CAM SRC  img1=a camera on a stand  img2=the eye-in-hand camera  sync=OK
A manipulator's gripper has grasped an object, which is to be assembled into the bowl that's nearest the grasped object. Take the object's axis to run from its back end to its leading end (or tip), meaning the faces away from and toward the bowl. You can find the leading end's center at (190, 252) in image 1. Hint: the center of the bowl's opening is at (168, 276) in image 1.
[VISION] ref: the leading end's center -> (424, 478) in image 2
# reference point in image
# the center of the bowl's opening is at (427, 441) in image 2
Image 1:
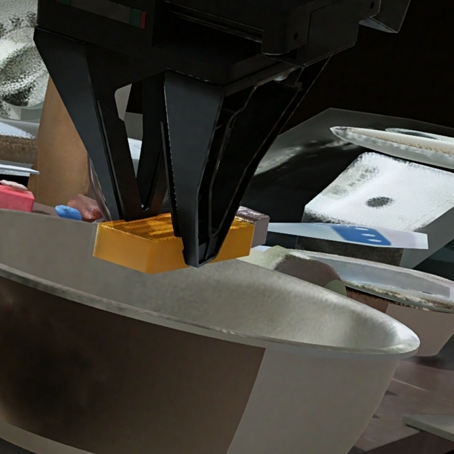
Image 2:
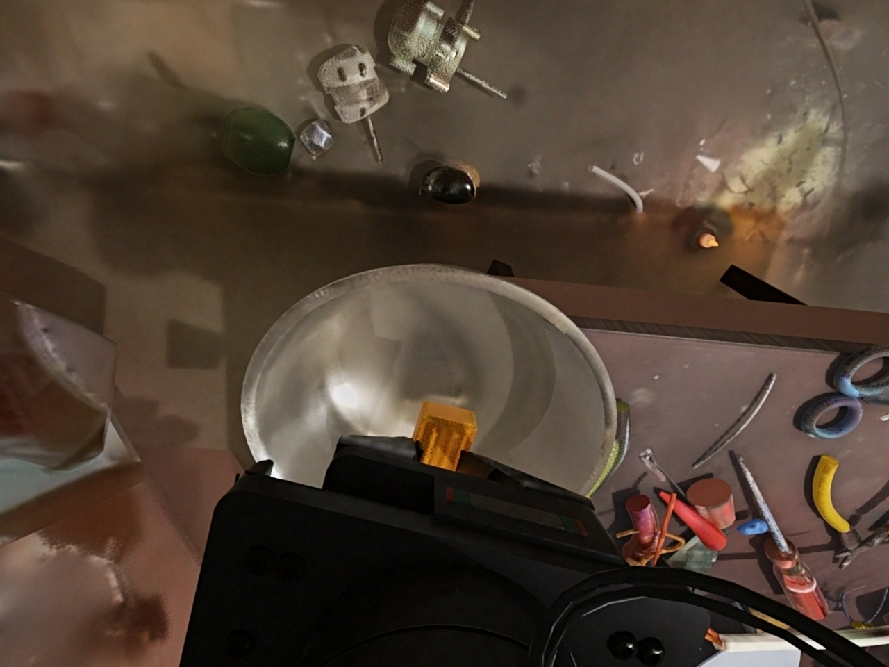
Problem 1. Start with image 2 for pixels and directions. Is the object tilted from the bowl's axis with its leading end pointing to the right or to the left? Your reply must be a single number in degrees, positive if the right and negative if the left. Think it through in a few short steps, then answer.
Leading end at (424, 478)
10 mm back along its center line: (424, 494)
If it were straight, that would be at (423, 496)
The difference has a component of 0.7 px to the right
At about 2.24 px/mm, that's 0.7 / 2.24 = 0.3 mm
Its back end leans asin(0.3 / 10) = 2° that way, so its leading end points to the left
=> -2
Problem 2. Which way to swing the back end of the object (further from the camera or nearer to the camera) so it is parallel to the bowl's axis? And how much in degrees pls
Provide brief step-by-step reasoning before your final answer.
Leading end at (424, 478)
10 mm back along its center line: (424, 494)
If it were straight, that would be at (423, 496)
The difference has a component of 1.6 px nearer to the camera
At about 1.55 px/mm, that's 1.6 / 1.55 = 1.0 mm
Its back end leans asin(1.0 / 10) = 6° that way, so its leading end points further from the camera
=> 6° further
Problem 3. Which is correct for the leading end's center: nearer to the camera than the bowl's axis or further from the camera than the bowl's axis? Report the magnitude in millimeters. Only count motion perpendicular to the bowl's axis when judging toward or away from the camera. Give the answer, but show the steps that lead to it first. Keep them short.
Image 2: leading end at (424, 478), bowl at (427, 441)
Image 1: leading end at (190, 252), bowl at (168, 276)
Let g be the gap along the axis, d the offset away from image 2's camera, and s the offset to the right in image 2
s ≈ 0.1 mm
In image 2 it looks 16.9 mm out along the axis: 0.68 g + 0.73 d = 16.9
In image 1 it looks 9.6 mm out along the axis: 0.99 g + 0.14 d + 0.05 s = 9.6
Solving: g = 7.4 mm, d = 16.3 mm
=> 16.3 mm further
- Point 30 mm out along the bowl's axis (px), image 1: (190, 188)
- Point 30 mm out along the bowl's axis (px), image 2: (423, 493)
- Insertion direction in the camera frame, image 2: [0.02, -0.47, 0.88]
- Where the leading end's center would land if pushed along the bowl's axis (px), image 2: (425, 466)
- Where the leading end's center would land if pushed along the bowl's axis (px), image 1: (185, 273)
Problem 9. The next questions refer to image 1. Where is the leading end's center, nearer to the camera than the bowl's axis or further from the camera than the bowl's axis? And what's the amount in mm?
15.4 mm further
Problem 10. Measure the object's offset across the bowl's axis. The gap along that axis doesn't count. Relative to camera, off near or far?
Far
